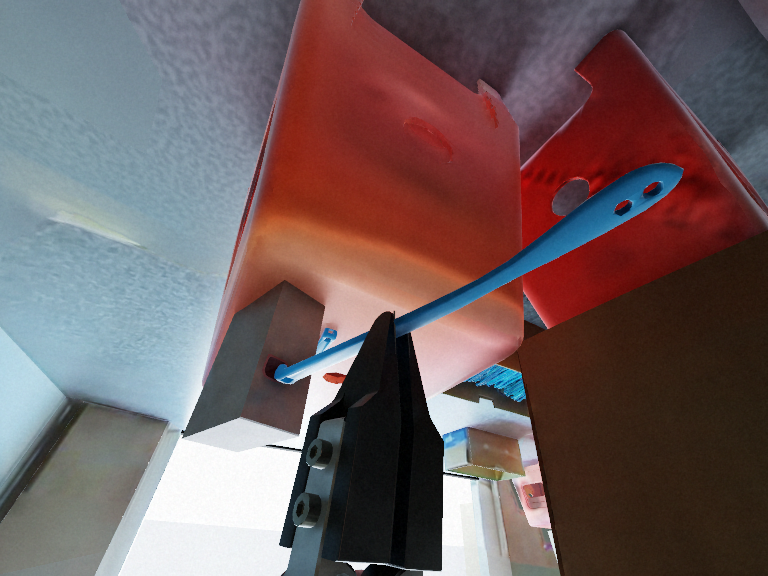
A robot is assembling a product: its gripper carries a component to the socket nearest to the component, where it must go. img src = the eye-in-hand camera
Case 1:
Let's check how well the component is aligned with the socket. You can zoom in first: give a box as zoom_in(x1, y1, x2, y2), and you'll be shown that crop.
zoom_in(240, 330, 340, 430)
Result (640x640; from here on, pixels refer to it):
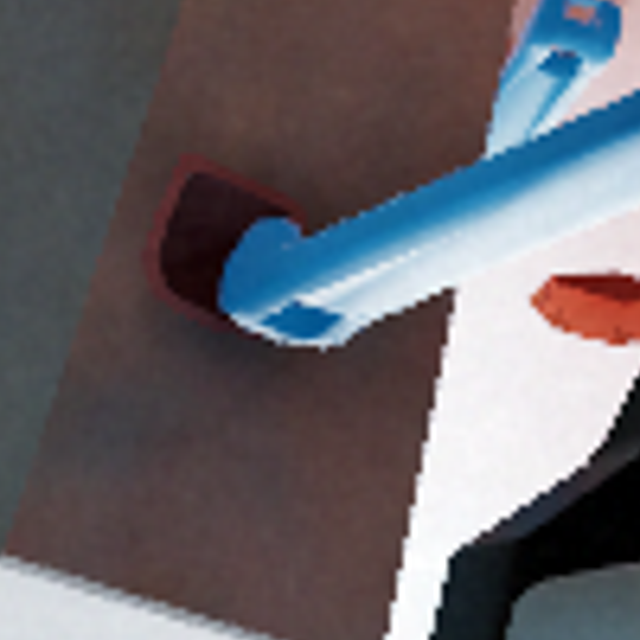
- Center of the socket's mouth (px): [226, 249]
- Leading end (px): [269, 298]
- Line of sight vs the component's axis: 34.3°
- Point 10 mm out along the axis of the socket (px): [314, 209]
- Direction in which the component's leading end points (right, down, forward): [-0.72, 0.44, 0.54]
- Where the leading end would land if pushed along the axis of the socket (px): [258, 303]
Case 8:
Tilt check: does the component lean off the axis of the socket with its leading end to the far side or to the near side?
Far side
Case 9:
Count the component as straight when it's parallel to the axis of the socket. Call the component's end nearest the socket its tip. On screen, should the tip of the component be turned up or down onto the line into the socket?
up
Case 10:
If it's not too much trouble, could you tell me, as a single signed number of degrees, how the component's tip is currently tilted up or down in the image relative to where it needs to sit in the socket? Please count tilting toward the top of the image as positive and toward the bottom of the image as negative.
-2.8°
